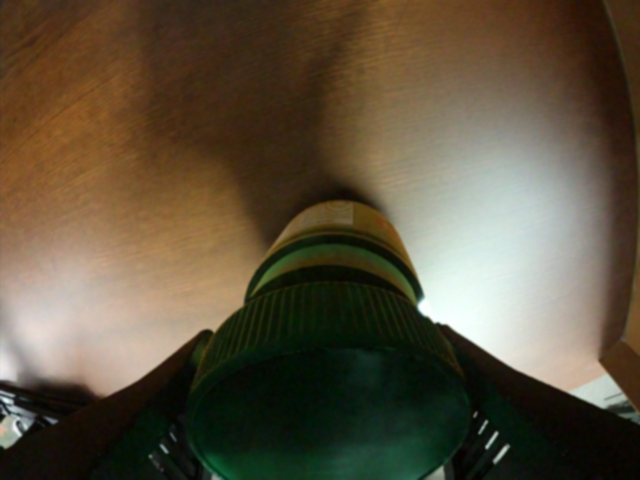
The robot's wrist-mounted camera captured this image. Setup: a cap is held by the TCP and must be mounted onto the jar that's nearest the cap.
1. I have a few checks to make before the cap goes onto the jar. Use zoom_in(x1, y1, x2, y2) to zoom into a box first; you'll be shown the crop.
zoom_in(170, 140, 510, 480)
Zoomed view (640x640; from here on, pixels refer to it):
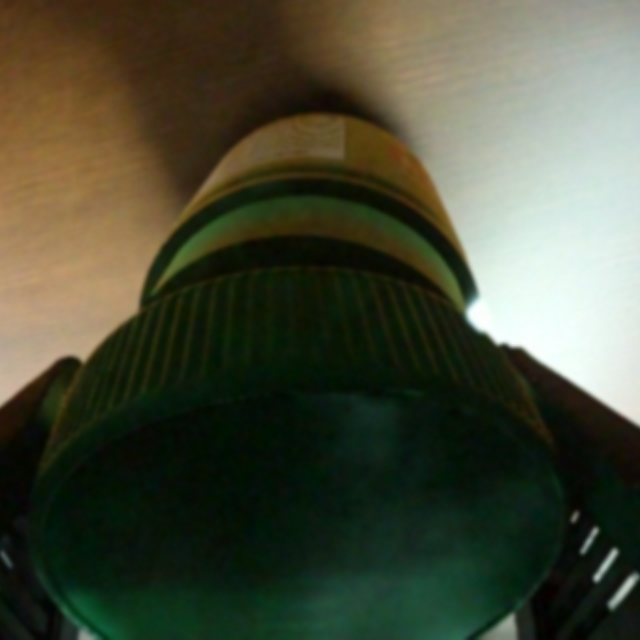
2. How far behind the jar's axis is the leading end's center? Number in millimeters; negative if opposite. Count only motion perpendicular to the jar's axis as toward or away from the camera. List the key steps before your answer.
Leading end at [295, 475], jar at [302, 405]
Gap along the axis ≈ 15.4 mm
Pushed straight on, it lands at [303, 409]
Its miss has a component of 3.5 px away from the viewer
Scale that way ≈ 4.7 px/mm
Offset = 3.5 / 4.7 = 0.7 mm
=> 0.7
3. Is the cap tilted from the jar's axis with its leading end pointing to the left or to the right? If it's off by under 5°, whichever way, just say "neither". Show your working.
Leading end at [295, 475]
20 mm back along its center line: [303, 589]
If it were straight, that would be at [280, 588]
The difference has a component of 23.0 px to the right
At about 8.54 px/mm, that's 23.0 / 8.54 = 2.7 mm
Its tail end leans asin(2.7 / 20) = 8° that way, so its leading end points to the left
=> Left
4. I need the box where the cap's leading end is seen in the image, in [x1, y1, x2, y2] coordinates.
[62, 264, 523, 598]
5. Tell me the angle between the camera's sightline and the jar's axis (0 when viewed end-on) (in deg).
39
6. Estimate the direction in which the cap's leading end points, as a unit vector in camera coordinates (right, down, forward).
[-0.03, -0.32, 0.95]
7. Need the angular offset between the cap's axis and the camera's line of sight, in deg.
46
